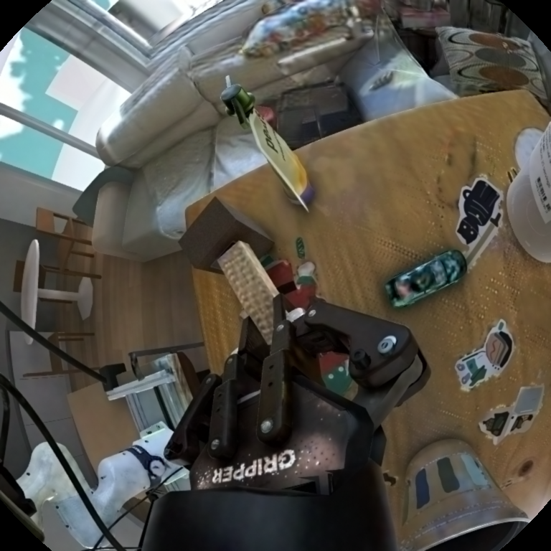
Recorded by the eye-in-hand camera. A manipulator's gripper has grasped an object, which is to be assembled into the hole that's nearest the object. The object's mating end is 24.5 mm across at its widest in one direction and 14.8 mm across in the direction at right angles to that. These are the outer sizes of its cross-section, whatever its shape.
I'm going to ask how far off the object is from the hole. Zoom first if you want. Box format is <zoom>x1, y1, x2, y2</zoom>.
<zoom>180, 160, 350, 330</zoom>
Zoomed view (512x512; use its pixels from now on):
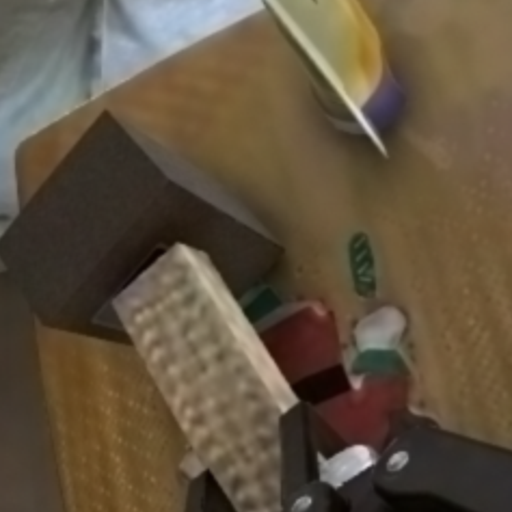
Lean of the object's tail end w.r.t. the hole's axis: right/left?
left
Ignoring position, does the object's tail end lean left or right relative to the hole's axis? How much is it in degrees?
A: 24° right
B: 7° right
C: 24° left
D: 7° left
D
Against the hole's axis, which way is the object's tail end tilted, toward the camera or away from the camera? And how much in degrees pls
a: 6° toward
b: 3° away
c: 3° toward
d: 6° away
d
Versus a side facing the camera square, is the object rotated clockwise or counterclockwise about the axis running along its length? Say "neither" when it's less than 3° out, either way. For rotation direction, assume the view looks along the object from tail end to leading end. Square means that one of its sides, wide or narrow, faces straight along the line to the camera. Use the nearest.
counterclockwise
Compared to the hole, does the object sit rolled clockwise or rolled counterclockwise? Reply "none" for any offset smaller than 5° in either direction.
none
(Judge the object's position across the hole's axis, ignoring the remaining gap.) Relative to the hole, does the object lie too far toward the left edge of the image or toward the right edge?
It lies too far toward the right edge.
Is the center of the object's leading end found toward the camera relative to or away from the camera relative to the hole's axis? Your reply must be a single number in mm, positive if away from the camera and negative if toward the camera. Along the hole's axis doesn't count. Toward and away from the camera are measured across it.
-12.1
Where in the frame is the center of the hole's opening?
[143, 289]
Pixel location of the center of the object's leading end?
[158, 276]
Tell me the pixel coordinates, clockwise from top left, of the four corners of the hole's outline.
[157, 246], [191, 261], [130, 328], [94, 319]
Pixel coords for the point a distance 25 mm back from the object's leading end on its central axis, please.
[205, 355]
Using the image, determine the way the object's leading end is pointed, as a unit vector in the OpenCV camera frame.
[-0.52, -0.81, 0.27]
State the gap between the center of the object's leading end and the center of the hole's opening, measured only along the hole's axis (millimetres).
7.1
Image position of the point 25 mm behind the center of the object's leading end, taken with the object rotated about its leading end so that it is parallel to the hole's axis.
[212, 344]
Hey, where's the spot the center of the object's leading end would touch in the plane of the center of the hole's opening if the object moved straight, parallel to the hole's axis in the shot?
[143, 258]
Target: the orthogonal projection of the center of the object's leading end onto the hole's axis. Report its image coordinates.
[156, 307]
